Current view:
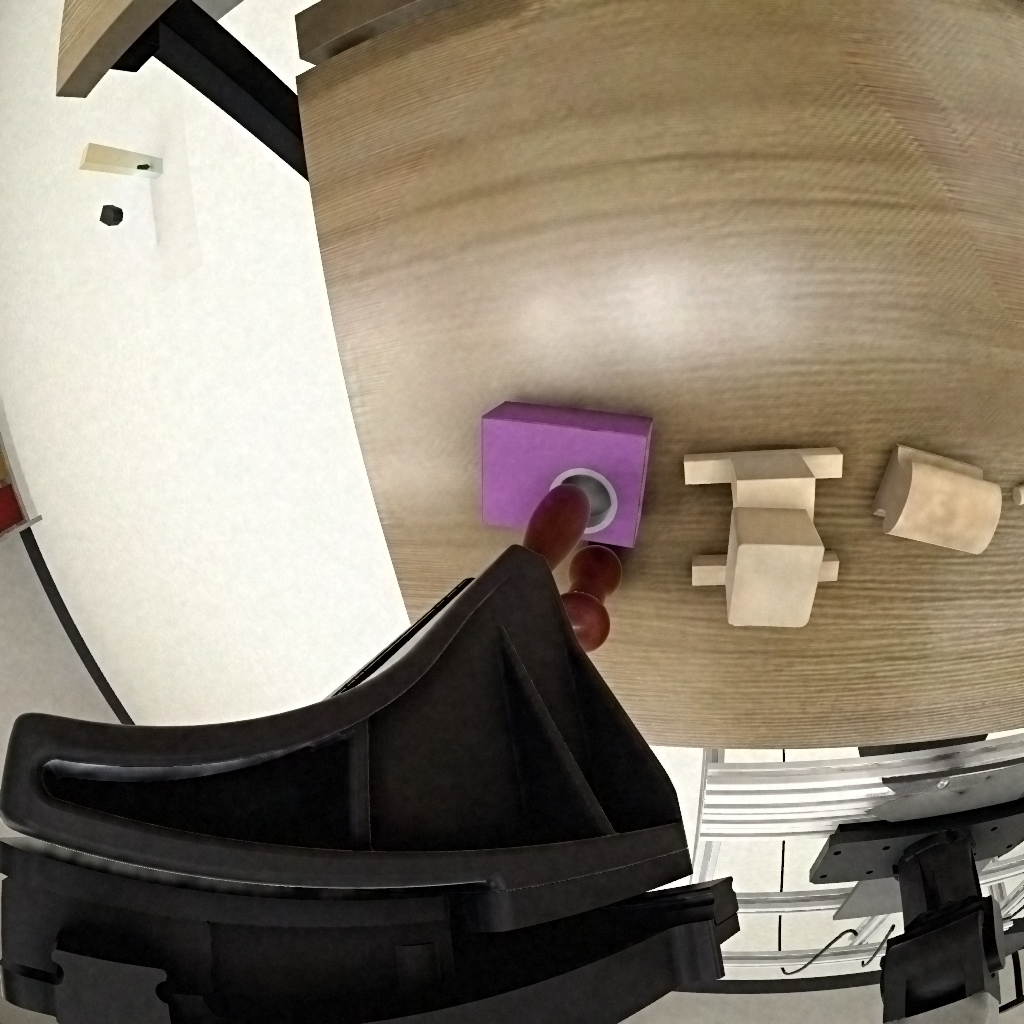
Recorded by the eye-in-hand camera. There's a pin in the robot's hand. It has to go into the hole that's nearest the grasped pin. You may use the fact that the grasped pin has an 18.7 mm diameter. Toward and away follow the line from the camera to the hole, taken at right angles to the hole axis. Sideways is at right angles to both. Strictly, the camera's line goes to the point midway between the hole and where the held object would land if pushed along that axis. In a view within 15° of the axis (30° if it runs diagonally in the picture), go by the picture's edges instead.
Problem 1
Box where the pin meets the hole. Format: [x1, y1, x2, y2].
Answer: [510, 410, 670, 570]
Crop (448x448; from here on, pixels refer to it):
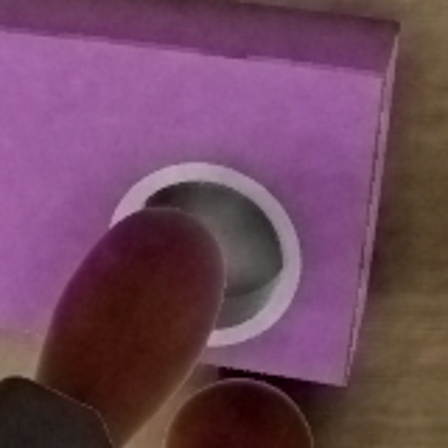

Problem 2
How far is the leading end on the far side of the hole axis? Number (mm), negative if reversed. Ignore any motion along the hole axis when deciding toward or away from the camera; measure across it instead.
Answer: -1

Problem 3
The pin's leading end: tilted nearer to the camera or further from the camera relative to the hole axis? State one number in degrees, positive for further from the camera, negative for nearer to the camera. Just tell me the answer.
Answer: 0

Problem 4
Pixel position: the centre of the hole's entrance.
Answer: [202, 256]

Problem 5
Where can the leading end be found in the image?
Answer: [166, 261]

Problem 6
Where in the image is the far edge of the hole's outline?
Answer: [168, 319]

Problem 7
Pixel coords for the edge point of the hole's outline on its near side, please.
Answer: [238, 191]

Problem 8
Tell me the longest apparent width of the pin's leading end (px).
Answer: 125

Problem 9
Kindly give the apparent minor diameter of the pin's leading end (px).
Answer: 110

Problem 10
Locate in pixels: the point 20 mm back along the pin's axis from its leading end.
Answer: [130, 325]

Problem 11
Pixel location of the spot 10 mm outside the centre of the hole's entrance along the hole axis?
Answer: [188, 285]

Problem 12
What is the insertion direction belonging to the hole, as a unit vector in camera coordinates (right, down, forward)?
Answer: [0.32, -0.41, 0.86]

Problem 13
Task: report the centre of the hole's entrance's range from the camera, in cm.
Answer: 19.9 cm

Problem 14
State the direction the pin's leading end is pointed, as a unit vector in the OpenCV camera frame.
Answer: [0.32, -0.41, 0.85]

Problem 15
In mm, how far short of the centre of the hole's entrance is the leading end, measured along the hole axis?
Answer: 9 mm

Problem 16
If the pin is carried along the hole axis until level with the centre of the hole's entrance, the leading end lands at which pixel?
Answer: [180, 237]

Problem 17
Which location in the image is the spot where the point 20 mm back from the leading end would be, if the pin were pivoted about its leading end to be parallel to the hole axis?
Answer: [130, 325]
